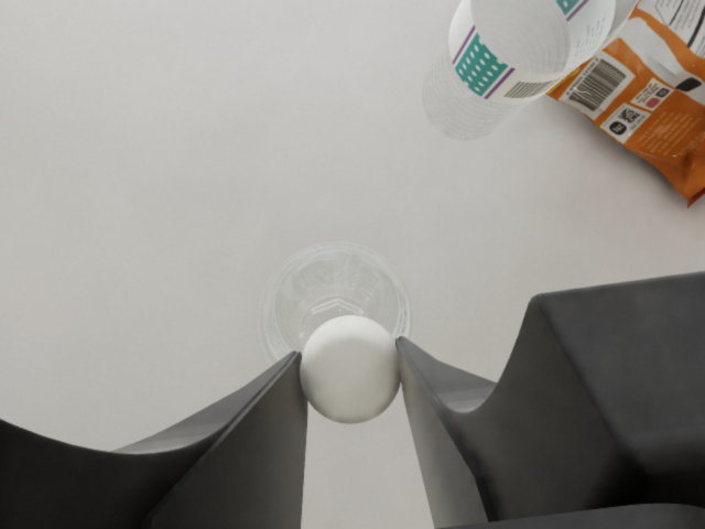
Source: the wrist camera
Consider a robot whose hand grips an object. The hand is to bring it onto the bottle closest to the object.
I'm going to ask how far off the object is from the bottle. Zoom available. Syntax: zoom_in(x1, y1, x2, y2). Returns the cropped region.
zoom_in(230, 240, 420, 430)
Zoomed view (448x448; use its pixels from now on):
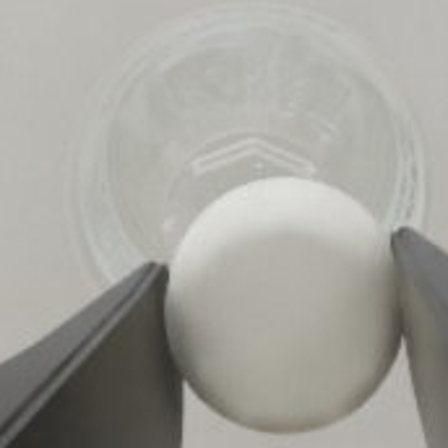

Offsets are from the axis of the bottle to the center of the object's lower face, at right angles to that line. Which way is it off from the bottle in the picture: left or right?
Right

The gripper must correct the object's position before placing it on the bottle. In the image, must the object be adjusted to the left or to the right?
To the left

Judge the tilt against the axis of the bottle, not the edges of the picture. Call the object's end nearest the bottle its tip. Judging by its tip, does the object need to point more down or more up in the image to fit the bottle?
down

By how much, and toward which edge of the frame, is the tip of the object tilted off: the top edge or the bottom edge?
5° toward the top edge

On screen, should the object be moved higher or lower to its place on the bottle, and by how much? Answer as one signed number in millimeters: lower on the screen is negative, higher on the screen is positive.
+5.9 mm

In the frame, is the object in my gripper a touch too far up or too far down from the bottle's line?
down

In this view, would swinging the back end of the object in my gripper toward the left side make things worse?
Yes

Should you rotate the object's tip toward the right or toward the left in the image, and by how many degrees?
Toward the left, 2°

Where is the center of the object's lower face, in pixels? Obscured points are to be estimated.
(285, 290)

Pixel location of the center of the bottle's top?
(251, 231)

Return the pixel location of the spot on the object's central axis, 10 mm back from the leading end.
(284, 317)

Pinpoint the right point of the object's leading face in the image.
(401, 291)

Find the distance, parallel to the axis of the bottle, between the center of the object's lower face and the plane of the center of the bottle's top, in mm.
Unclear when looking along the axis: probably 0 to 12 mm. A side view would settle it.

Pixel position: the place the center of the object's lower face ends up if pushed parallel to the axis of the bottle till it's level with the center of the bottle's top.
(284, 276)

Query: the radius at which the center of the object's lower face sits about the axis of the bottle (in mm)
7.3 mm
